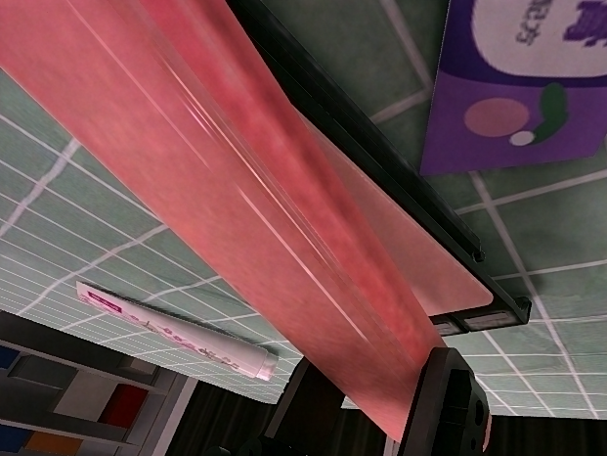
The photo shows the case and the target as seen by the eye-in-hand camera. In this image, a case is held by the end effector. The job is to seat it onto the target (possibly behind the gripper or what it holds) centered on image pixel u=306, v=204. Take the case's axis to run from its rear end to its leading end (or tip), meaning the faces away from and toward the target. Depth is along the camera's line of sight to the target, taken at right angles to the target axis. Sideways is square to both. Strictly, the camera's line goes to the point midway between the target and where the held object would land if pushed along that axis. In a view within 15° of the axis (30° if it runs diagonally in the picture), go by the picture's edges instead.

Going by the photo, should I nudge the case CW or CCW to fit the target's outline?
Nudge it 10° CCW.

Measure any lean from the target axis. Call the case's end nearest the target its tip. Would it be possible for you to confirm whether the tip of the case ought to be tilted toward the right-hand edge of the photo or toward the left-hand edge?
It ought to be tilted toward the left-hand edge.

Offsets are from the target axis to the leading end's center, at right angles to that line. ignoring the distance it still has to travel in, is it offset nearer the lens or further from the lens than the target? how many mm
nearer the lens, 11 mm

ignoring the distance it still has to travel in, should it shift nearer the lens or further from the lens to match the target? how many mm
further from the lens, 11 mm

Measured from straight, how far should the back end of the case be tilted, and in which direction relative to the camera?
3°, away from the camera

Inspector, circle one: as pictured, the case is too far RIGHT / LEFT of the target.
Right

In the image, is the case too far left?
No
